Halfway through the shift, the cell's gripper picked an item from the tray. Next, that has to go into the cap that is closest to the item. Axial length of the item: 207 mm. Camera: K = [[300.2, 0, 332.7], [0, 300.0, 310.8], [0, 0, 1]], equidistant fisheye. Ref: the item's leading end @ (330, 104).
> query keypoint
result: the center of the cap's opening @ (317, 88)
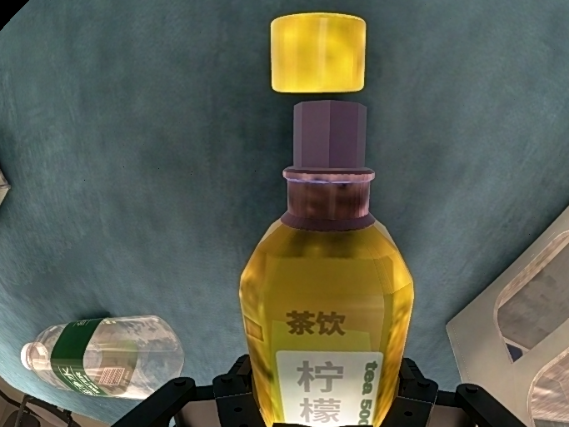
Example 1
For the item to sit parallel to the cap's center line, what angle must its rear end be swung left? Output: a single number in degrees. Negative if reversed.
-1
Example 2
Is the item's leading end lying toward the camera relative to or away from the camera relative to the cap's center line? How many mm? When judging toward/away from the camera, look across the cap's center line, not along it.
Unclear from this view: somewhere between 10 mm toward and 7 mm away. I'd look again from closer, or from another side.
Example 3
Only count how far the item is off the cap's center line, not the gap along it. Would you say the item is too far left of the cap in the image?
No
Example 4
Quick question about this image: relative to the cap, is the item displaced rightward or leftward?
It's displaced rightward.
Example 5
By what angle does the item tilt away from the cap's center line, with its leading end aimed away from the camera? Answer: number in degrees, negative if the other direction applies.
15
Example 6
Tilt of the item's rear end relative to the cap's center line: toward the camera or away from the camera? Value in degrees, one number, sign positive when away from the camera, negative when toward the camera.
-15
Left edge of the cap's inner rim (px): (278, 90)
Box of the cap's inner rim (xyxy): [278, 86, 357, 92]
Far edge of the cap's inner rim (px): (318, 86)
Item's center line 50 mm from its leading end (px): (327, 240)
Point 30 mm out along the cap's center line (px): (317, 168)
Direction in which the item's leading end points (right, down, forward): [0.02, -0.85, -0.53]
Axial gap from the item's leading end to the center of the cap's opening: 6 mm
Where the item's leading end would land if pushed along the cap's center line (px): (330, 88)
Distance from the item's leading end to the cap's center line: 4 mm
